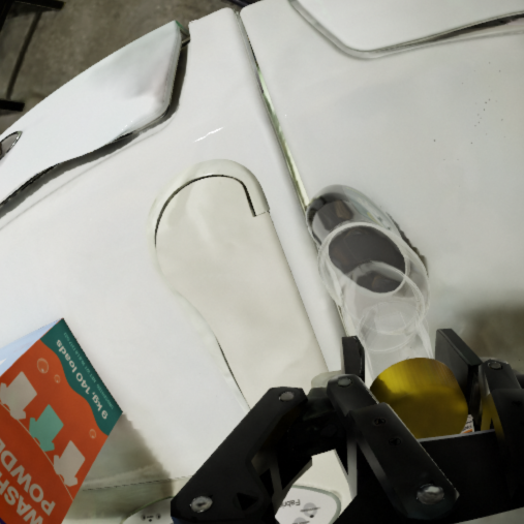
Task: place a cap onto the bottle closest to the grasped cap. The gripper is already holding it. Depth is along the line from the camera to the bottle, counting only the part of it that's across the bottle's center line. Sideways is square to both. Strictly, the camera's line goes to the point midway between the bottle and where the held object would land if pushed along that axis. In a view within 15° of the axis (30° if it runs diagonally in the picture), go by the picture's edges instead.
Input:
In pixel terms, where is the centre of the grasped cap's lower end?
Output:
x=412, y=395

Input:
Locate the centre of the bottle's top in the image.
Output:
x=399, y=357

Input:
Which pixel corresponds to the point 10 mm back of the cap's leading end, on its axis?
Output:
x=418, y=413

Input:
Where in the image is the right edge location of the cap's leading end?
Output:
x=455, y=380

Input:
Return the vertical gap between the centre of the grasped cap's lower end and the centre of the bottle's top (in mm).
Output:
17.4 mm

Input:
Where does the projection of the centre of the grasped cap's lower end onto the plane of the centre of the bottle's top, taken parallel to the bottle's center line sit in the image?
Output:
x=403, y=369

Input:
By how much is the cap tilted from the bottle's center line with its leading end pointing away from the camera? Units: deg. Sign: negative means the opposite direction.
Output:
-2

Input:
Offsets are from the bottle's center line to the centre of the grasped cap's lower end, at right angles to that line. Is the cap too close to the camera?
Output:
No.

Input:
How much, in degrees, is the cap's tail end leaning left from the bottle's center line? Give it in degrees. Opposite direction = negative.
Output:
-1

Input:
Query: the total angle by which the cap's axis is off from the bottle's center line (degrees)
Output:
3°
